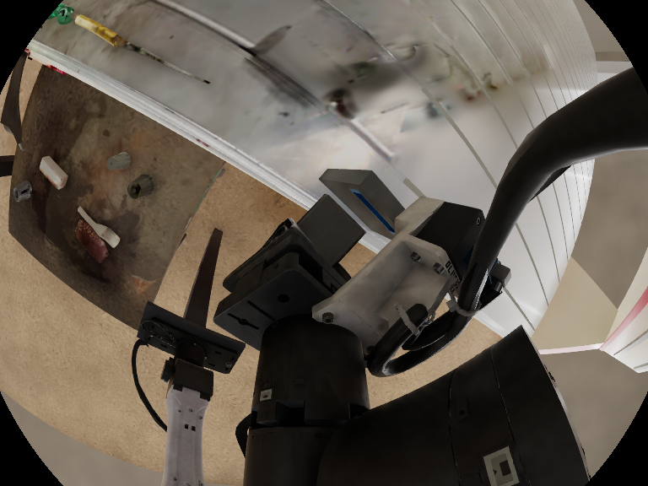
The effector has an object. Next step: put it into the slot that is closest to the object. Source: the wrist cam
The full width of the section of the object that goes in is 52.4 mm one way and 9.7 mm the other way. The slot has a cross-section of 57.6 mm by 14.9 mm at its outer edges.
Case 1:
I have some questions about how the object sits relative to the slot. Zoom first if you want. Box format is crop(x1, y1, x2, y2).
crop(300, 130, 430, 260)
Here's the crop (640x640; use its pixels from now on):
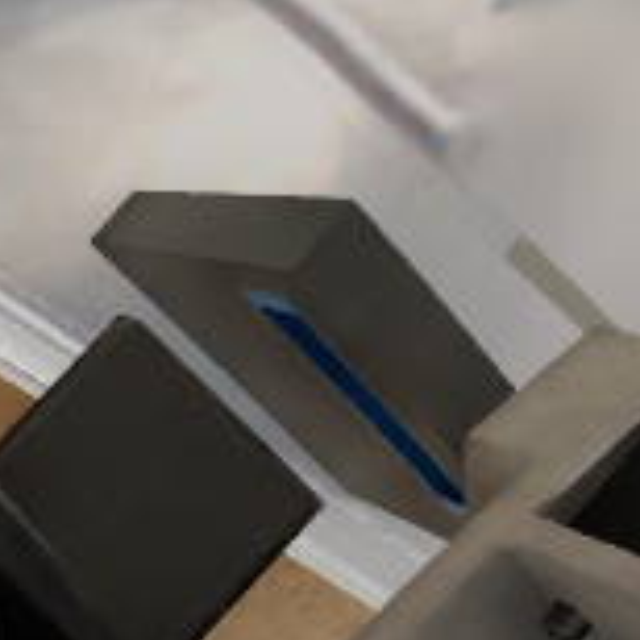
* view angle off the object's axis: 82°

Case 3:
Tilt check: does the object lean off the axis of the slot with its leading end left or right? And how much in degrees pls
1° right
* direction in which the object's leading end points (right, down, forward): [0.65, -0.76, -0.01]
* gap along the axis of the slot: 18 mm
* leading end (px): [227, 411]
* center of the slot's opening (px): [375, 413]
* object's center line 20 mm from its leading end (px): [155, 494]

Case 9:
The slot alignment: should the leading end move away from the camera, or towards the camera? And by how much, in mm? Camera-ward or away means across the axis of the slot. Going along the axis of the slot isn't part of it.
Hard to tell from this view: somewhere between 0 mm and 15 mm away. I'd look again from closer, or from another side.
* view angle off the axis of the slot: 77°
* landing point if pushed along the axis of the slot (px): [288, 337]
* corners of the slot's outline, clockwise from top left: [257, 305], [296, 314], [483, 515], [439, 496]
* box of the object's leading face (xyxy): [120, 313, 326, 504]

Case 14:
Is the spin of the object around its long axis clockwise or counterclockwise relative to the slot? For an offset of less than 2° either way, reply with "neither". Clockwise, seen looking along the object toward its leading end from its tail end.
neither
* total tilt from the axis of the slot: 1°
